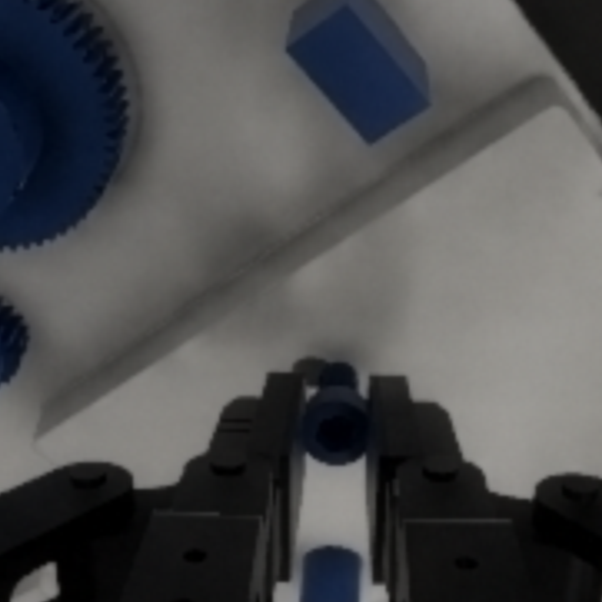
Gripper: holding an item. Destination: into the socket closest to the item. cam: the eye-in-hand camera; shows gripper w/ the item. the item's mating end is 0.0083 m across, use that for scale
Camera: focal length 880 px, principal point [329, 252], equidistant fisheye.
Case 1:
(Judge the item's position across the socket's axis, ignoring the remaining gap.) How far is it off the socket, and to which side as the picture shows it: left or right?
6 mm to the right
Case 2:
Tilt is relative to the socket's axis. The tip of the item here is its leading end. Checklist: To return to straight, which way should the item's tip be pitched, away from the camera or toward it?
The tip should be pitched 24.2° toward the camera.
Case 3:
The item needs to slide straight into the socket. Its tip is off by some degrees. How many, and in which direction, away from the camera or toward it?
24.2 degrees, away from the camera.
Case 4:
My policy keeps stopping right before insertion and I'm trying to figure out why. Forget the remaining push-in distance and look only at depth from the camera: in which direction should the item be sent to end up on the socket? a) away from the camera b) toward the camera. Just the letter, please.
a
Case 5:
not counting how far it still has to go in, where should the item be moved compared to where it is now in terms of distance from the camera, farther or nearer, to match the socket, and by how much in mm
farther, 3 mm
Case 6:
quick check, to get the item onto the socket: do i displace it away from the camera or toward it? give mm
away from the camera, 3 mm
